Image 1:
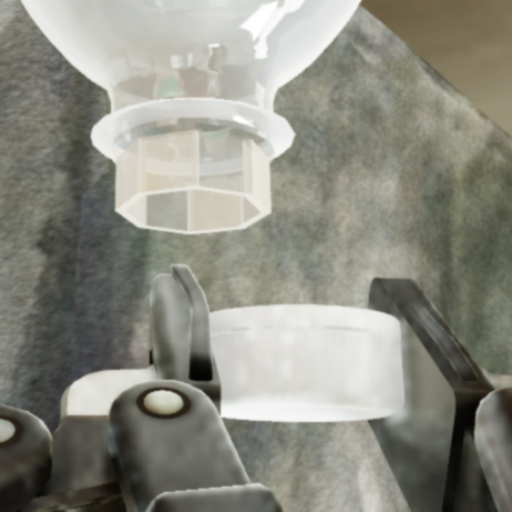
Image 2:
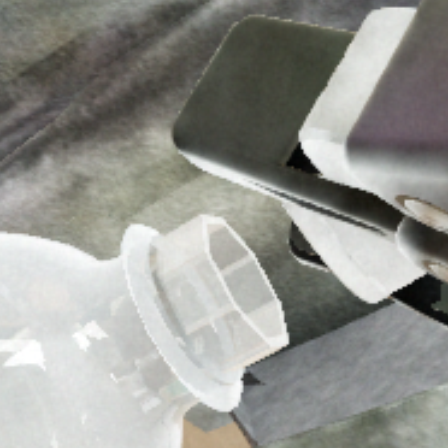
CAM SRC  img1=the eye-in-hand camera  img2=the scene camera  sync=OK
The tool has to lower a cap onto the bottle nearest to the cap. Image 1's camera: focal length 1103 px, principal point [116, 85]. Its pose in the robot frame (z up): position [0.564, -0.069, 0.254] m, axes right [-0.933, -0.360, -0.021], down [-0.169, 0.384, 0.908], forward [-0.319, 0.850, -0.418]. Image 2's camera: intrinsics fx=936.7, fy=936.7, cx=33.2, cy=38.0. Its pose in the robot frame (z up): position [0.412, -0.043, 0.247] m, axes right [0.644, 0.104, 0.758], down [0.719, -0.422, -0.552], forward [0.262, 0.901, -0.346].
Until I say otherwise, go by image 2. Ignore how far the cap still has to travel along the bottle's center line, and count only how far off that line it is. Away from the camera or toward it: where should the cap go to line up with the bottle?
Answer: Away from it
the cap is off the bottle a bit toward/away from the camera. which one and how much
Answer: toward, 13.9 mm
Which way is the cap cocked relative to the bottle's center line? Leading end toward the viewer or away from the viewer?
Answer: Toward
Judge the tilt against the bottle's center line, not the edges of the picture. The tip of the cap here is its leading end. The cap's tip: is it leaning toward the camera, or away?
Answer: toward
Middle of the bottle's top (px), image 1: [193, 211]
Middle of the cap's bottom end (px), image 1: [294, 322]
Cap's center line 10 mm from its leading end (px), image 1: [297, 396]
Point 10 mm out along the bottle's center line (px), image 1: [194, 277]
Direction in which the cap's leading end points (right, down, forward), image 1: [0.02, -0.93, 0.37]
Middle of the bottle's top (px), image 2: [244, 278]
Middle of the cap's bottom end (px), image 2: [310, 208]
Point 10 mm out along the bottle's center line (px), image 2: [300, 247]
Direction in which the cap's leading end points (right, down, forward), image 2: [-0.75, 0.59, 0.30]
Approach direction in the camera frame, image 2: [-0.76, 0.55, 0.35]
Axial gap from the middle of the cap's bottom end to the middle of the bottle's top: 0.0174 m
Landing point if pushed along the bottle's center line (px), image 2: [204, 268]
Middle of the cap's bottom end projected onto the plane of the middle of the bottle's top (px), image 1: [288, 204]
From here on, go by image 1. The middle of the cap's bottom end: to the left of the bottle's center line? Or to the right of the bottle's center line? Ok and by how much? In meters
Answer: Right, 0.0141 m
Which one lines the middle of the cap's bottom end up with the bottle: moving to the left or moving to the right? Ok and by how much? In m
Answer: Left, 0.0141 m
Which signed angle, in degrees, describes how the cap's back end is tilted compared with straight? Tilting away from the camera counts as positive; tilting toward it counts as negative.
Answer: +3°
